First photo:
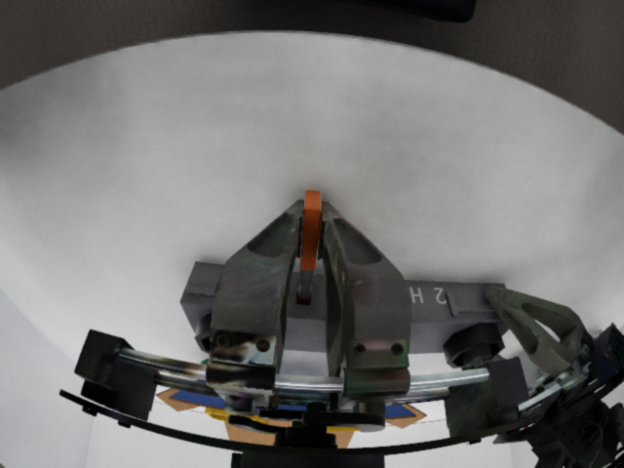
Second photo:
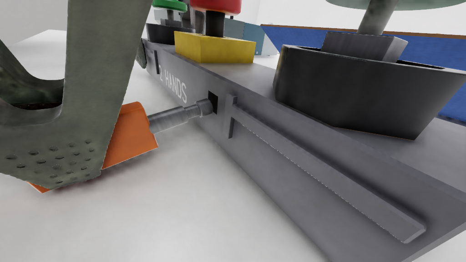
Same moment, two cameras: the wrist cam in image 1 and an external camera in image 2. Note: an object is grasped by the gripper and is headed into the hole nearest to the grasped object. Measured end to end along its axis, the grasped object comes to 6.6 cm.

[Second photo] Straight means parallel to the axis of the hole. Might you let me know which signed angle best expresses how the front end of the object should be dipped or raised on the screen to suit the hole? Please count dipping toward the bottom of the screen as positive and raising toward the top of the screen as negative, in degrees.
+7°
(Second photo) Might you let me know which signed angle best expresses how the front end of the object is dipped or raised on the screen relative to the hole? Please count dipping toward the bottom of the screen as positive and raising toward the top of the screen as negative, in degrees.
-7°
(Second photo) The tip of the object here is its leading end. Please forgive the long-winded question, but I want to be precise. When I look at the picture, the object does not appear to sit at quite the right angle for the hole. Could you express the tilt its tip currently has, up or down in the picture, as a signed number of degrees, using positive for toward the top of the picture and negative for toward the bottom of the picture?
+7°
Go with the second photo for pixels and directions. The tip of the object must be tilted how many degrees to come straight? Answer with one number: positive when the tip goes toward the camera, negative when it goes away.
-2°
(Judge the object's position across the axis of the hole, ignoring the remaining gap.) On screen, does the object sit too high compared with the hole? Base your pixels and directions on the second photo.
No
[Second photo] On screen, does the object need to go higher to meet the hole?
Yes
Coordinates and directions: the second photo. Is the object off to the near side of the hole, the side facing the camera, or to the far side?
far
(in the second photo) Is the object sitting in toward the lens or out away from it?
out
